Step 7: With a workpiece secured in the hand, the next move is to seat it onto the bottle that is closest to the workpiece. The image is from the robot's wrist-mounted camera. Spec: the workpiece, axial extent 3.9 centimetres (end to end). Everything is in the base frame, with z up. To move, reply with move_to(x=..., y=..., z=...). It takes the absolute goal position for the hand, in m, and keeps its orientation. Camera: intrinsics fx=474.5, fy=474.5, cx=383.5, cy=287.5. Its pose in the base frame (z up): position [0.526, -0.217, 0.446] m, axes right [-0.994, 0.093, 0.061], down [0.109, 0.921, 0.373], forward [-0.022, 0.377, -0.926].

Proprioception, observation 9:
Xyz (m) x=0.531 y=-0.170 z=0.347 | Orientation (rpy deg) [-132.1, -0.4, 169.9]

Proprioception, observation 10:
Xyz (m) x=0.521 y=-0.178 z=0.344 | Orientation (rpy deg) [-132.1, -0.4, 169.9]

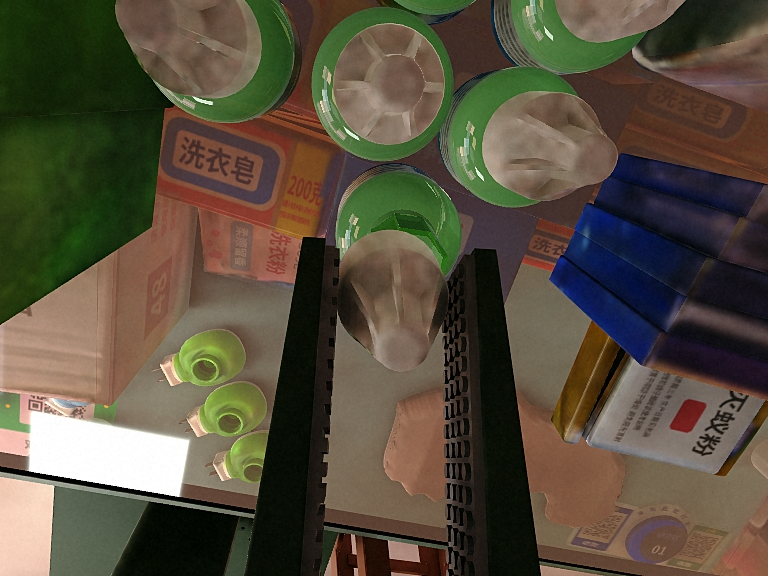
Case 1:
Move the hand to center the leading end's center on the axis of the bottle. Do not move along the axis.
move_to(x=0.515, y=-0.180, z=0.344)
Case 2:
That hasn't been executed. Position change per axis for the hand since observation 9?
x=-0.010 y=-0.008 z=-0.003
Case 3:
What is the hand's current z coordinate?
0.344 m
